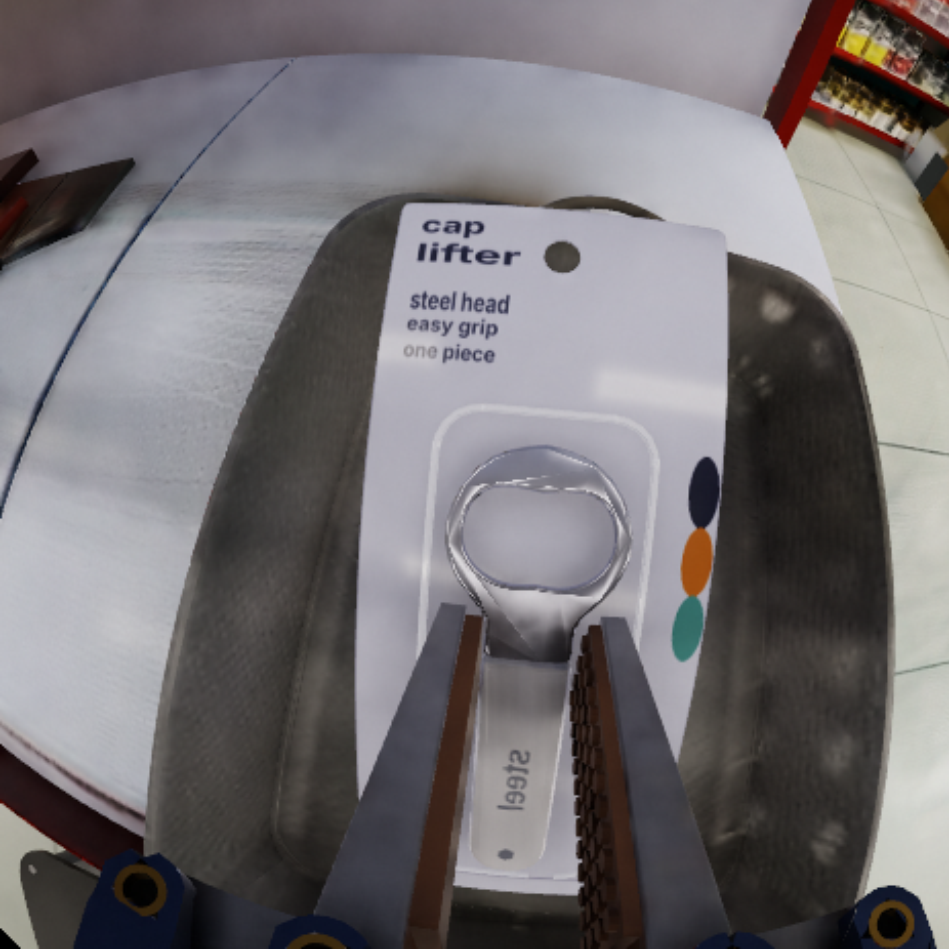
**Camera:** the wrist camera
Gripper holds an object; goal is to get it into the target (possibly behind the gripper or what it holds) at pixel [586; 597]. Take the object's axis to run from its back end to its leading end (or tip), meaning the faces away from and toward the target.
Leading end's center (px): (531, 606)
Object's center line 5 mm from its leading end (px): (531, 613)
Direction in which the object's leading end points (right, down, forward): [0.03, 0.08, 1.00]
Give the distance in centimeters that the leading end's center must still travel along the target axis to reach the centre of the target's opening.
Hard to tell from nearly end-on: about 3.20 to 4.70 cm. A side view would settle it.
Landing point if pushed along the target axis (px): (514, 620)
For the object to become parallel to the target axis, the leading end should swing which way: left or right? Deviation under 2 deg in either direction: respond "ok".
Left
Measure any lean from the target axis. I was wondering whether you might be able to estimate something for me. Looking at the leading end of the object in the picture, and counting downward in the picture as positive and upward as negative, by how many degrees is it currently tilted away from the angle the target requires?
-22°
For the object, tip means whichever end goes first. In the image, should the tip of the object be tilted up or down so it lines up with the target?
down
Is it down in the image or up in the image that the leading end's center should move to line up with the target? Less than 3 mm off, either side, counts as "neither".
Up
